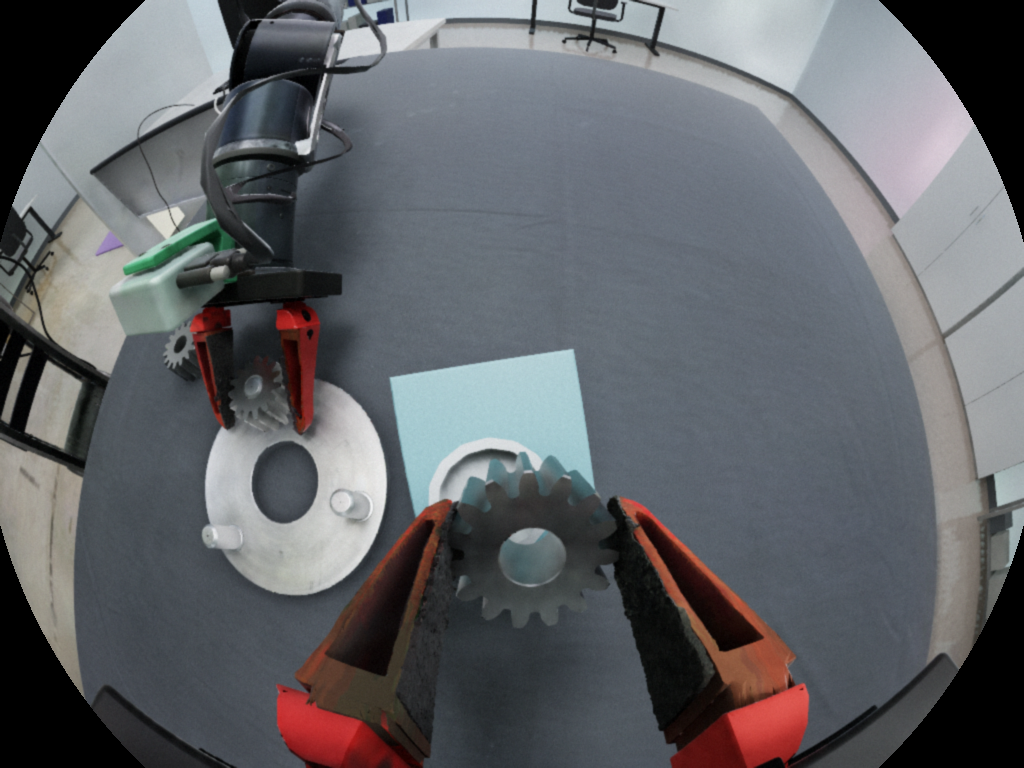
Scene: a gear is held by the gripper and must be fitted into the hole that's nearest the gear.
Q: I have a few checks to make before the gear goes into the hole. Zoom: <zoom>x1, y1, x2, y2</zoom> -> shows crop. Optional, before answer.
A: <zoom>380, 310, 680, 610</zoom>
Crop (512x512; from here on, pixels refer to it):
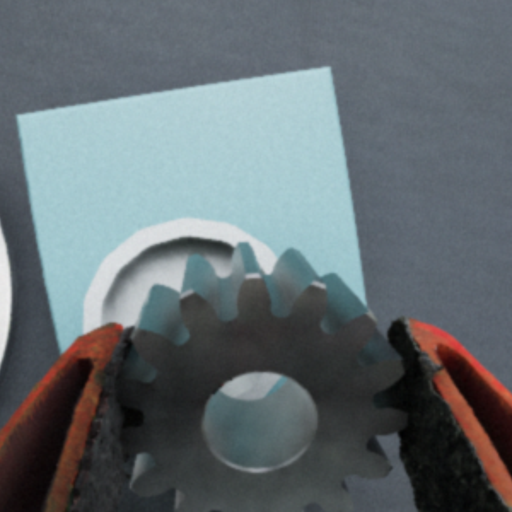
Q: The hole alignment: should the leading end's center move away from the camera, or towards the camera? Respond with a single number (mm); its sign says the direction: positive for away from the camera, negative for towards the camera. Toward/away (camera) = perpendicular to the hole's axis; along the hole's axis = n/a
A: 4
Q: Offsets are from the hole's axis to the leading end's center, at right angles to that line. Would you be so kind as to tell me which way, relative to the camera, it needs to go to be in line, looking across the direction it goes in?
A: Away from the camera
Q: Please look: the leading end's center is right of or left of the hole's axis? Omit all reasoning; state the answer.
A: Right
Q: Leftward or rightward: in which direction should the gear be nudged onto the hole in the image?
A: Leftward
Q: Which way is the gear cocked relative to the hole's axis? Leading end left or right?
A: Right
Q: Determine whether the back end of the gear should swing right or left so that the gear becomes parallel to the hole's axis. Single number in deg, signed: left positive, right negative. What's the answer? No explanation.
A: -6
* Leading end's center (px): [249, 360]
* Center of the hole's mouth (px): [192, 326]
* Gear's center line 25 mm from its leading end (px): [259, 422]
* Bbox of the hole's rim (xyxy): [101, 236, 282, 408]
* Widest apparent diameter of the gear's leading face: 241 px
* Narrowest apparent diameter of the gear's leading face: 220 px
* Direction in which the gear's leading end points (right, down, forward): [-0.02, 0.01, 1.00]
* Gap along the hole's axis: 47 mm
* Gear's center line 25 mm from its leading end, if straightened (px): [278, 417]
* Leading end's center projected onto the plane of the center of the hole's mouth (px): [218, 299]
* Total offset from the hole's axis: 9 mm
